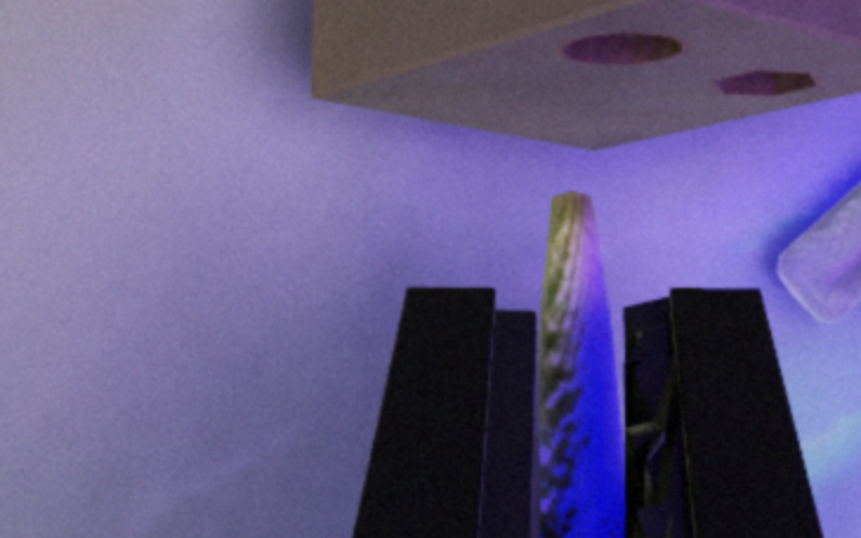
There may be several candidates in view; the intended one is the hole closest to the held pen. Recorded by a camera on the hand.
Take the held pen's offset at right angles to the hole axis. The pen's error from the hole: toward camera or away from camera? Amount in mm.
Away from camera, 1.6 mm.

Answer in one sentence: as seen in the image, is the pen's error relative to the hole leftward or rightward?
Its error is leftward.

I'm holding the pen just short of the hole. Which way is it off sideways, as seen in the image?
Left.
